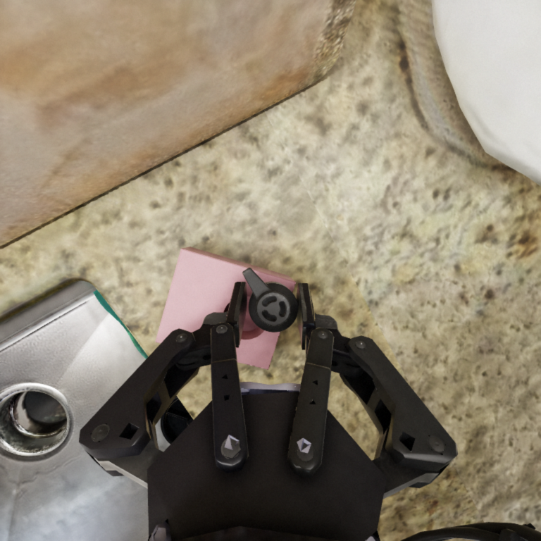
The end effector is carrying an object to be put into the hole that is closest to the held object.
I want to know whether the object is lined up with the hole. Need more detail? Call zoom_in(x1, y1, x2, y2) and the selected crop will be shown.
zoom_in(190, 230, 340, 380)
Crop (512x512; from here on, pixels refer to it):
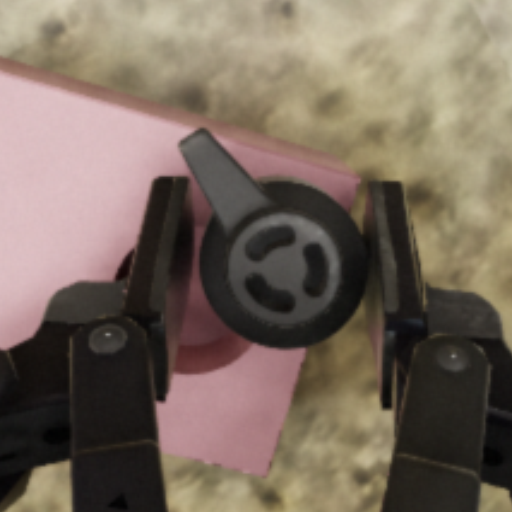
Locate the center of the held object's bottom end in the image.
(279, 249)
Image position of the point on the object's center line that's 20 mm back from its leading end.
(284, 260)
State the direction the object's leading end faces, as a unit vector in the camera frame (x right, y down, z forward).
[-0.04, 0.02, 1.00]
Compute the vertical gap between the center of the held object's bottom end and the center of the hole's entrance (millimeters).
3.3
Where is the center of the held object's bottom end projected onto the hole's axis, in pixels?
(190, 304)
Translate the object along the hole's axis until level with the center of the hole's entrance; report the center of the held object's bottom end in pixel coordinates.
(278, 245)
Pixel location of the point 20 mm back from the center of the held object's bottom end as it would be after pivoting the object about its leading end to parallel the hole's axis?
(291, 274)
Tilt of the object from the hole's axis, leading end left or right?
right
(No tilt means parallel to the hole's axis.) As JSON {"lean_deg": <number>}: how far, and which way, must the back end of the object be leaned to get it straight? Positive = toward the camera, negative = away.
{"lean_deg": -8}
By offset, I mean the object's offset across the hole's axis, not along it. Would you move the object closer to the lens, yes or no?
No
